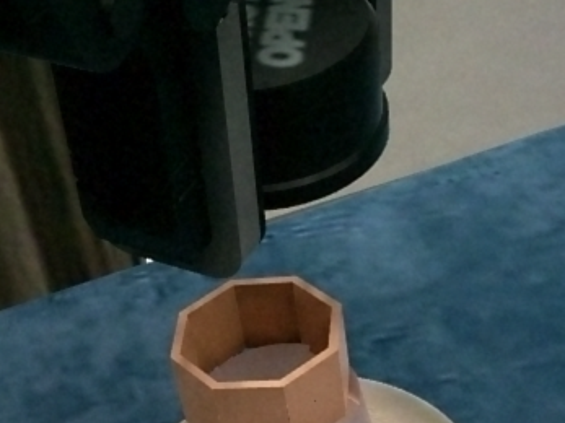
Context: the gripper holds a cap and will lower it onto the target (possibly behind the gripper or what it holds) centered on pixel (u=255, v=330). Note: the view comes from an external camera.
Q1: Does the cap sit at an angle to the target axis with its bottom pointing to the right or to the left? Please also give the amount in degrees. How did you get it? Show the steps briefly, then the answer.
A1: Bottom at (265, 135)
10 mm back along its center line: (259, 71)
If it were straight, that would be at (255, 70)
The difference has a component of 3.9 px to the right
At about 7.77 px/mm, that's 3.9 / 7.77 = 0.5 mm
Its rear end leans asin(0.5 / 10) = 3° that way, so its bottom points to the left
=> Left, 3°
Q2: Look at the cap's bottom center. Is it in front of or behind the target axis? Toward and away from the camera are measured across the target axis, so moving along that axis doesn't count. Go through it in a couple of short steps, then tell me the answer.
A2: Bottom at (265, 135), target at (255, 330)
Gap along the axis ≈ 35.1 mm
Pushed straight on, it lands at (296, 331)
Its miss has a component of 7.9 px toward the viewer
Scale that way ≈ 4.22 px/mm
Offset = 7.9 / 4.22 = 1.9 mm
=> In front
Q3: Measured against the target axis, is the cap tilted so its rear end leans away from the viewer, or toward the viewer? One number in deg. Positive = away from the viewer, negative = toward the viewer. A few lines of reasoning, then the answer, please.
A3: If it were straight, the cap would be seen about 58° from end-on
It's seen about 55° from end-on
Its rear end leans 58 - 55 = 3° toward the viewer, so its bottom points away from the viewer
=> -3
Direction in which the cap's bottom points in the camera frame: [0.16, 0.69, 0.71]
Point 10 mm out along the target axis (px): (246, 279)
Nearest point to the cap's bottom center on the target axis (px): (220, 136)
